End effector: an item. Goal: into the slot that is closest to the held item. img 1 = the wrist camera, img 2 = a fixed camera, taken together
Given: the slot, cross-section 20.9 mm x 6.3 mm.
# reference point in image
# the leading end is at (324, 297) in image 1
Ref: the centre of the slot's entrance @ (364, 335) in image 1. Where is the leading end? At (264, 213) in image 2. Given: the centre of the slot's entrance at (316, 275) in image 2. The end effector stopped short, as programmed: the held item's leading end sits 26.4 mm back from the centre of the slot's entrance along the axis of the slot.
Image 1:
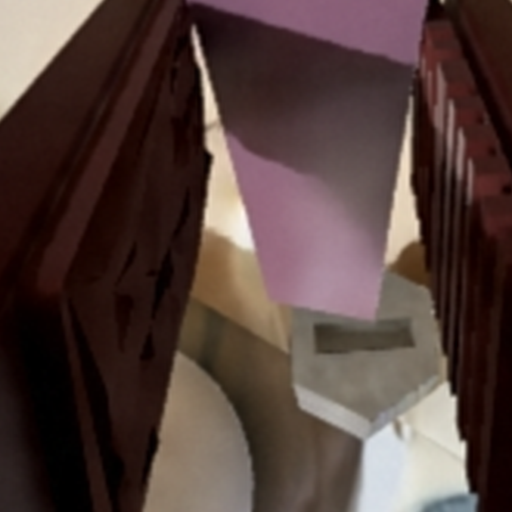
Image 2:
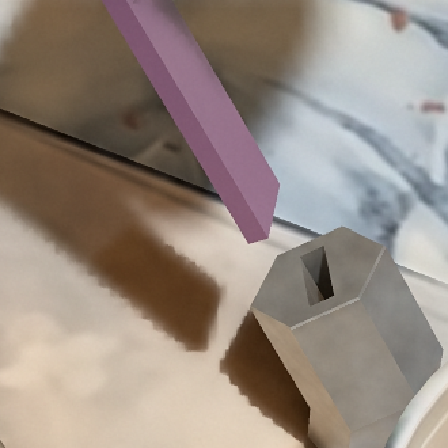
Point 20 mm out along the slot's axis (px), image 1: (366, 312)
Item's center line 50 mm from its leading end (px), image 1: (319, 196)
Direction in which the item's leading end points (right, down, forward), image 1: [-0.04, 0.45, 0.89]
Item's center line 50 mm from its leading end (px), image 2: (164, 44)
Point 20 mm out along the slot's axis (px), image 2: (280, 212)
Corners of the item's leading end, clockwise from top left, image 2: (260, 190), (280, 184), (268, 238), (248, 244)
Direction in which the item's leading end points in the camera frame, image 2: [0.44, 0.73, 0.52]
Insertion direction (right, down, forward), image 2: [0.44, 0.73, 0.53]
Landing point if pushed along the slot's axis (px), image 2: (313, 297)
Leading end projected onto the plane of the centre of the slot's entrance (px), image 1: (326, 329)
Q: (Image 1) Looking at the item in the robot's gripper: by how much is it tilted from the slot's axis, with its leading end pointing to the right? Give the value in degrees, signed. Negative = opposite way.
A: 0
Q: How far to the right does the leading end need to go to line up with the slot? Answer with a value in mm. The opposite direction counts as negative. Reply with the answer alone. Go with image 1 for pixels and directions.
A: +7.9
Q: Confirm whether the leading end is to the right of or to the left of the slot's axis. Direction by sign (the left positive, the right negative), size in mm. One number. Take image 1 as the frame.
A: +7.9
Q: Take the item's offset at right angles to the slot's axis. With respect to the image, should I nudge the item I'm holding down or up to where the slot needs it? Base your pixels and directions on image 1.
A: down
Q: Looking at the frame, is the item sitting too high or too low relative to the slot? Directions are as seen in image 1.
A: Too high
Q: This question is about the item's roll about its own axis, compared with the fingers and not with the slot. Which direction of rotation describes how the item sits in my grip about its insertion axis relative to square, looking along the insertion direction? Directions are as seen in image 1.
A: Clockwise
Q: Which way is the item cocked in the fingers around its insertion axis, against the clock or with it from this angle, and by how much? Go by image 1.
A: With the clock, 13°
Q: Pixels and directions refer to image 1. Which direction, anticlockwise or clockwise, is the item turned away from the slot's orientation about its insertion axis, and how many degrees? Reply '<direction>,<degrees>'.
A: clockwise,15
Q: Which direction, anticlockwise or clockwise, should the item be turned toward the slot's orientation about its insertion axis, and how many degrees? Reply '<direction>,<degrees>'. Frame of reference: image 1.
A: anticlockwise,15
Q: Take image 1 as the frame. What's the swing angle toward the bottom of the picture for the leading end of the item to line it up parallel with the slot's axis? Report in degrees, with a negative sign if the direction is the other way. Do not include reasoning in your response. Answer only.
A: 0
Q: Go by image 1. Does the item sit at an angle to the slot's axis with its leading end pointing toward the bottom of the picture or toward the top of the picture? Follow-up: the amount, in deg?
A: 0°
